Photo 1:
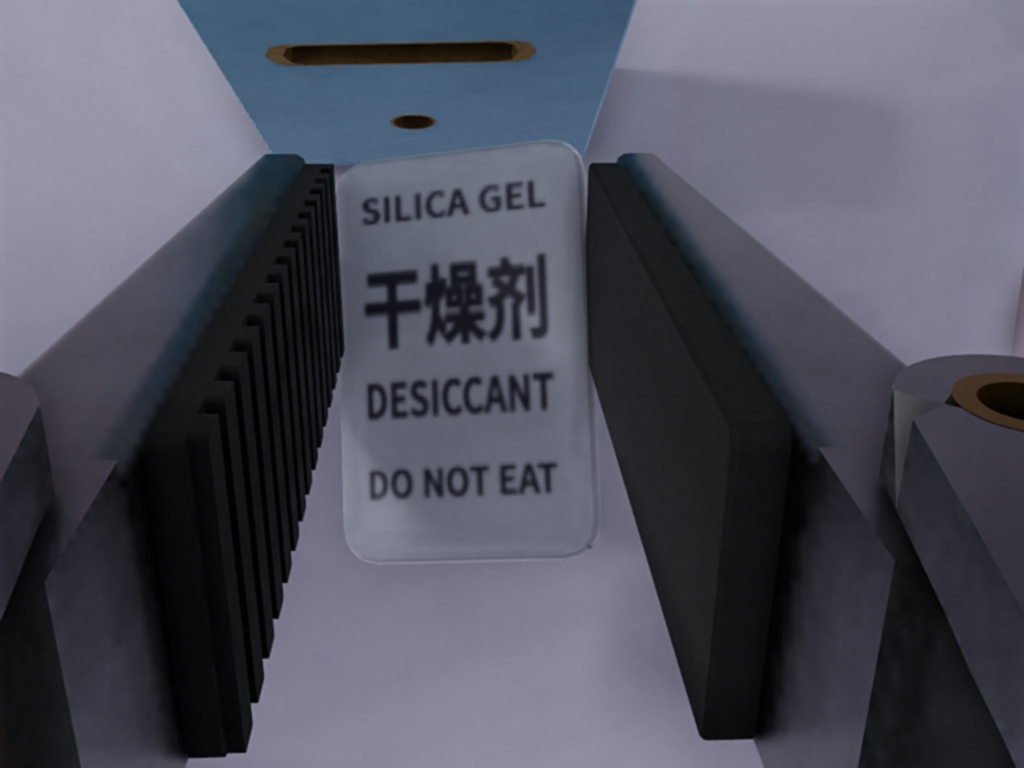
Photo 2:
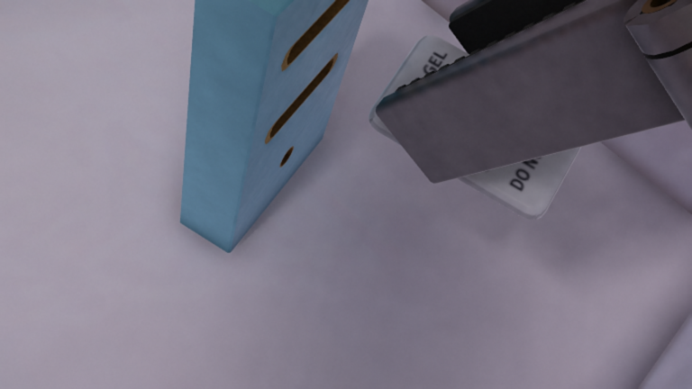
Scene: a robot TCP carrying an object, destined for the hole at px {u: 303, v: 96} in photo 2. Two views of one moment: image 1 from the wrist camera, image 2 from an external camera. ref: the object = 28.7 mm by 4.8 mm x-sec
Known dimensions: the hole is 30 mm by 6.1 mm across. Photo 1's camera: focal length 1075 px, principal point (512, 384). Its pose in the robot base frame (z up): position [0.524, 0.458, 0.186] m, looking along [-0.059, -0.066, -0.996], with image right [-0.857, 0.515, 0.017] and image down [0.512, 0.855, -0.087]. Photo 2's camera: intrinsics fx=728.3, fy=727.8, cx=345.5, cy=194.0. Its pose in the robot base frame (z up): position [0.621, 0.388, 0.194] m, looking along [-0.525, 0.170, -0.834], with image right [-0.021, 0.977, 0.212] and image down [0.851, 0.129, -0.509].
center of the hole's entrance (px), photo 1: (401, 53)
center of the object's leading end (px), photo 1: (456, 150)
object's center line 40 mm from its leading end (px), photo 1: (468, 513)
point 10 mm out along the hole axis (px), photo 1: (403, 130)
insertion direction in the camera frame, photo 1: [-0.03, -1.00, 0.09]
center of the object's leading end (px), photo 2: (394, 74)
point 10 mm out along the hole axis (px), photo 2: (337, 117)
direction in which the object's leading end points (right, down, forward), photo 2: [-0.85, -0.52, 0.11]
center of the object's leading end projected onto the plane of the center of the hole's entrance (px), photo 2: (329, 36)
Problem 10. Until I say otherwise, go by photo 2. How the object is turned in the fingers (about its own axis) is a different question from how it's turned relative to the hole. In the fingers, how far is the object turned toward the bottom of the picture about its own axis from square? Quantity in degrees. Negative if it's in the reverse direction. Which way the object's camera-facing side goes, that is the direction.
16.8
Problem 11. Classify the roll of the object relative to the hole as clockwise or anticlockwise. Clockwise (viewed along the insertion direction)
anticlockwise
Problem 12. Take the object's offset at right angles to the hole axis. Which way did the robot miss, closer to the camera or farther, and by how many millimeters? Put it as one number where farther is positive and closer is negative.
-7.6 mm
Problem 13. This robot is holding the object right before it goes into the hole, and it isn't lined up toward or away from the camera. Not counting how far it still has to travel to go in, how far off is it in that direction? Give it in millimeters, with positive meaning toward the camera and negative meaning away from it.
+7.6 mm
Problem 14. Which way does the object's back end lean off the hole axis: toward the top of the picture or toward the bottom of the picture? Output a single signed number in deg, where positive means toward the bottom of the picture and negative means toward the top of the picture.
-0.7
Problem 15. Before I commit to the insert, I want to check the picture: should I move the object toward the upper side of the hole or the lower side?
Move it toward the lower side in the picture.
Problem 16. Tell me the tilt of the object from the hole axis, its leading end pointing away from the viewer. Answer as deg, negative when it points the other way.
0.4
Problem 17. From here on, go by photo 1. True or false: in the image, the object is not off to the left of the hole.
True
